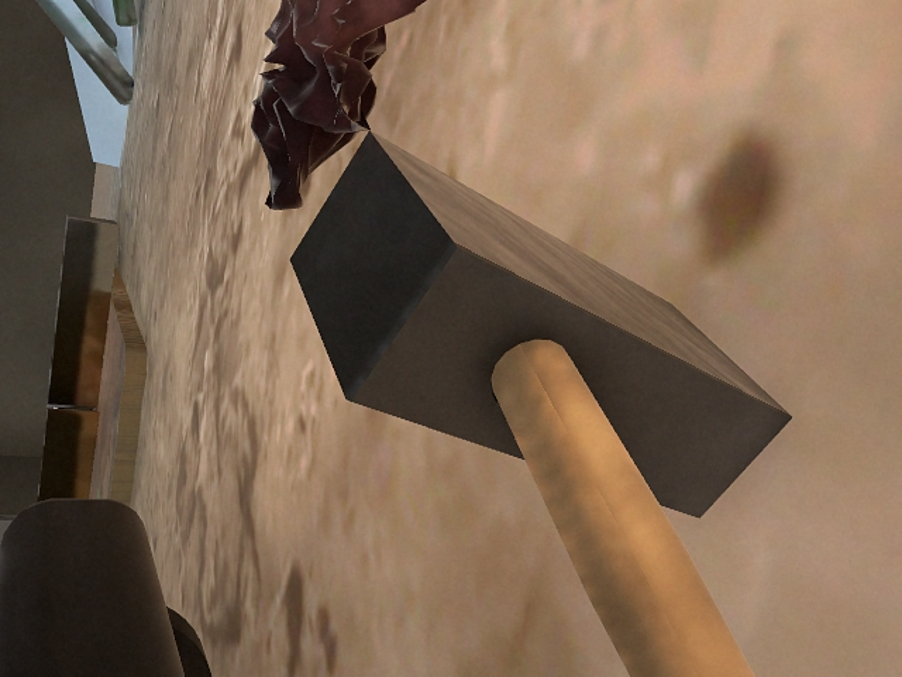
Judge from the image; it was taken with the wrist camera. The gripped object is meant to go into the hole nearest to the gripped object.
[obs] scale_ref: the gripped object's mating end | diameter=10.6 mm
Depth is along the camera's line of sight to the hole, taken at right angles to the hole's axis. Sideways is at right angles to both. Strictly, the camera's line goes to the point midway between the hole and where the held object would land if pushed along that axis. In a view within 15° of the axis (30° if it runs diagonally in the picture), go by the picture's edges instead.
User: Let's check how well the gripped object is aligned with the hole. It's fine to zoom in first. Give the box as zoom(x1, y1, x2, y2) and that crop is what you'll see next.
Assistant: zoom(300, 220, 660, 580)
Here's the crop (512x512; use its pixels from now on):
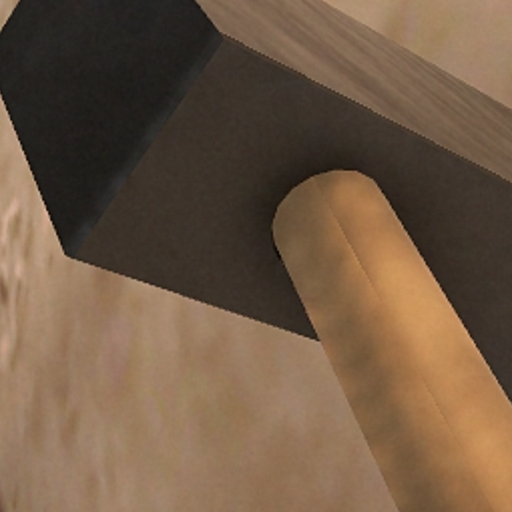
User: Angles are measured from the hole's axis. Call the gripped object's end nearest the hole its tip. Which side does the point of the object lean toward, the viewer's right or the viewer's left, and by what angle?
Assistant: The viewer's right, 5°
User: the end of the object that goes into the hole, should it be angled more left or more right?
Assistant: left
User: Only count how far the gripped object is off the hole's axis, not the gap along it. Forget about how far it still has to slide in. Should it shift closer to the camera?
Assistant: No
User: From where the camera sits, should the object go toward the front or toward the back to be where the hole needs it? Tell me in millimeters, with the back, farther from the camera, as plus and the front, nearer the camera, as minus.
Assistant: +3 mm
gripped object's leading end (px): (328, 218)
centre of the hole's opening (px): (329, 224)
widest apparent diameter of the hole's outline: 126 px
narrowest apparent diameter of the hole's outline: 87 px
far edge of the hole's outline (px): (354, 259)
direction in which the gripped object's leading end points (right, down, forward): [-0.25, -0.58, 0.78]
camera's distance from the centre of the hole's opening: 10.9 cm
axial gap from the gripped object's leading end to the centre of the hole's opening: 2 mm
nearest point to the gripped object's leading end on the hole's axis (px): (340, 240)
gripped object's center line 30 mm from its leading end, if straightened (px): (505, 463)
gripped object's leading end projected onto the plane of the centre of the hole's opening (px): (317, 202)
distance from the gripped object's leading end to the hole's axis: 3 mm
